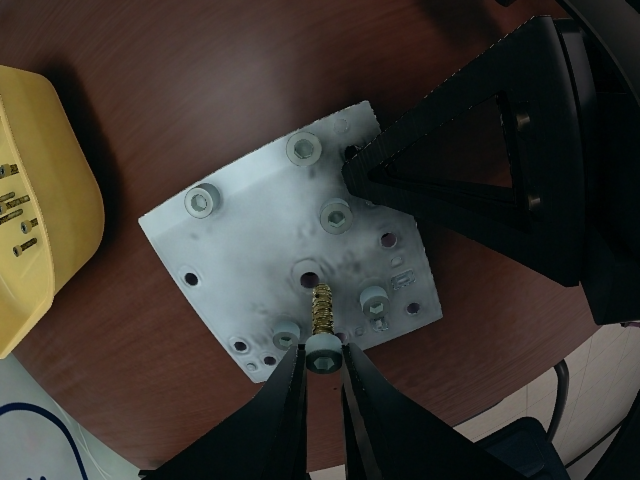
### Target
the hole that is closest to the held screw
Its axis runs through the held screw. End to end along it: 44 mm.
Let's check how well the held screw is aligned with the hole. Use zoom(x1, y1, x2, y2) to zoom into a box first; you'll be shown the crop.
zoom(270, 250, 370, 350)
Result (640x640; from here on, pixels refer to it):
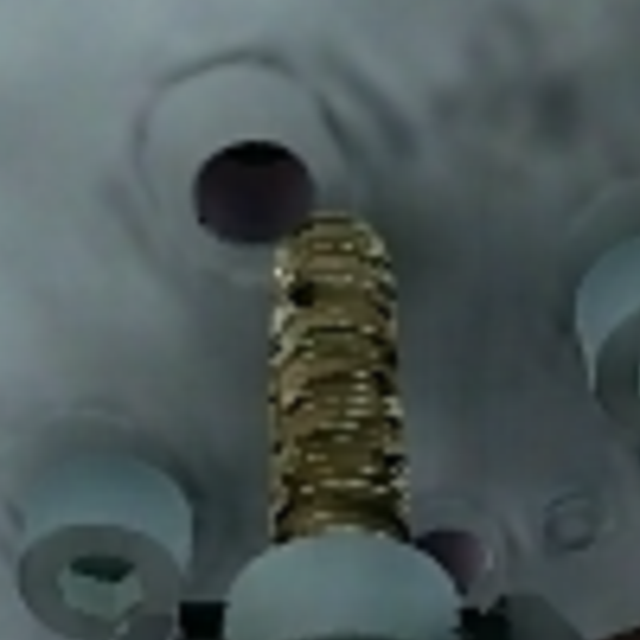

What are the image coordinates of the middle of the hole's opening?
(254, 195)

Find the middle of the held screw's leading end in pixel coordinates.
(334, 248)

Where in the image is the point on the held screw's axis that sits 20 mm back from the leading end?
(339, 430)

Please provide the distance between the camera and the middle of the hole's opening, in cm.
12.6 cm

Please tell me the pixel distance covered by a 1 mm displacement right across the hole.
14.6

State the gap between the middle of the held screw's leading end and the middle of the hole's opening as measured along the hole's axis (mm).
1.6

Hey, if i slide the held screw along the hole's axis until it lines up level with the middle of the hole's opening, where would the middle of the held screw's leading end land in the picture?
(333, 236)

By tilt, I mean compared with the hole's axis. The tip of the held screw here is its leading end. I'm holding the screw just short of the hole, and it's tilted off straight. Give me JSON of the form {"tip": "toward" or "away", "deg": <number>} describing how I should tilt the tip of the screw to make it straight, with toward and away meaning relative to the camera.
{"tip": "away", "deg": 2}

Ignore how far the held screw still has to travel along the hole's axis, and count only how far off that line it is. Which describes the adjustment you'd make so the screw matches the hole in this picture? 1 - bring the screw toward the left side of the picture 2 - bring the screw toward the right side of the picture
1

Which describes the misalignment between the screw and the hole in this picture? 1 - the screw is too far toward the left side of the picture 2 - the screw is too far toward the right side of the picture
2

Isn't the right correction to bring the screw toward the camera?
Yes

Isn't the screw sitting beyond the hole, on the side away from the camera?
Yes
